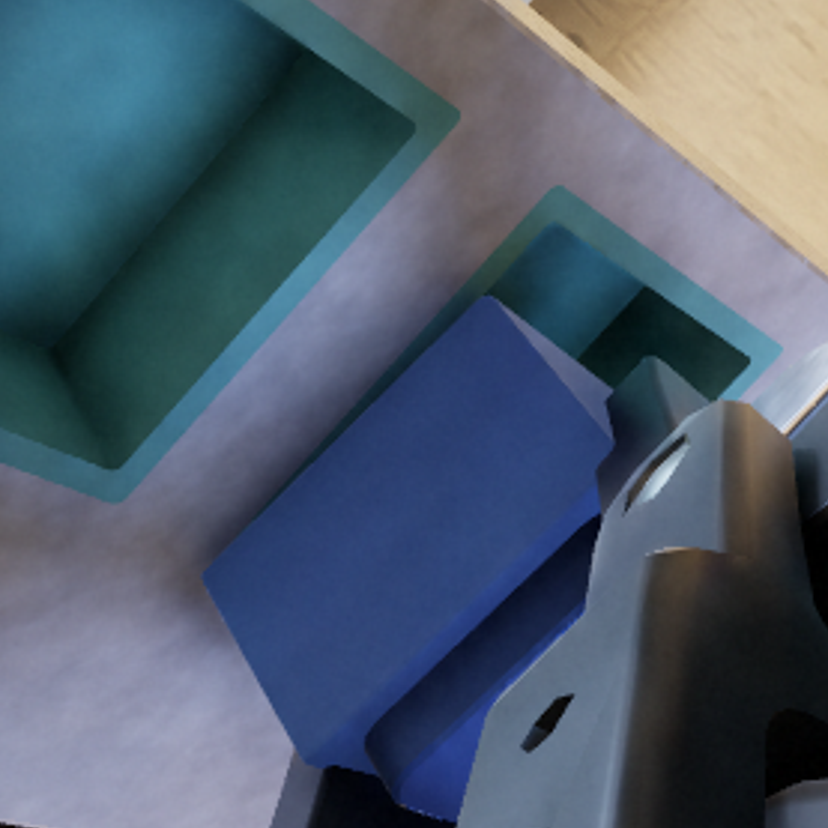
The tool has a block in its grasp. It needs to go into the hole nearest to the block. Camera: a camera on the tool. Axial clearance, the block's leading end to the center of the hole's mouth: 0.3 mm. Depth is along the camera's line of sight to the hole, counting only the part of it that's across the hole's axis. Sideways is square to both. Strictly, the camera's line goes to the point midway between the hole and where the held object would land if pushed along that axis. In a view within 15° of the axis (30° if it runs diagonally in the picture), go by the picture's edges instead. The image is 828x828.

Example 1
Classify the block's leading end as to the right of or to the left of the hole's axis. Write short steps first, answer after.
Leading end at (446, 498), hole at (525, 441)
Gap along the axis ≈ 0.3 mm
Pushed straight in, it lands at (444, 495)
Its miss has a component of 97.6 px to the left
Scale that way ≈ 12.12 px/mm
Offset = 97.6 / 12.12 = 8.1 mm
Final answer: left
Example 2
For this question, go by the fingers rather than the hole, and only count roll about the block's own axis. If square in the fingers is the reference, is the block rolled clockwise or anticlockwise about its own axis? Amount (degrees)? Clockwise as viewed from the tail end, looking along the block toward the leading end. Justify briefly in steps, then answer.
Across its leading end, its midline runs from (312, 627) to (583, 365)
Square in the fingers, that would run from (320, 630) to (576, 360)
So it's rolled about 4° clockwise
Final answer: 4° clockwise
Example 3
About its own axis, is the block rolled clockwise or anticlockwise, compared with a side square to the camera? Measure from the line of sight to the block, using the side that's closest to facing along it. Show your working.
Across its leading end, its midline runs from (312, 627) to (583, 365)
Square to the camera, that would run from (289, 611) to (601, 386)
So it's rolled about 14° anticlockwise
Final answer: anticlockwise
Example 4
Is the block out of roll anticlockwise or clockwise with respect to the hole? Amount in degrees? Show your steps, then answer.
Across its leading end, its midline runs from (312, 627) to (583, 365)
Matched to the hole, that would run from (321, 630) to (576, 360)
So it's rolled about 4° clockwise
Final answer: 4° clockwise
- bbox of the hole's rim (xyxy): [268, 218, 754, 623]
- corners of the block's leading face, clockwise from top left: (194, 575), (484, 288), (667, 430), (414, 672)
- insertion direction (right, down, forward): [-0.46, -0.58, 0.67]
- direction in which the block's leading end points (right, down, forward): [-0.46, -0.59, 0.66]
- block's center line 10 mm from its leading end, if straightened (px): (507, 582)
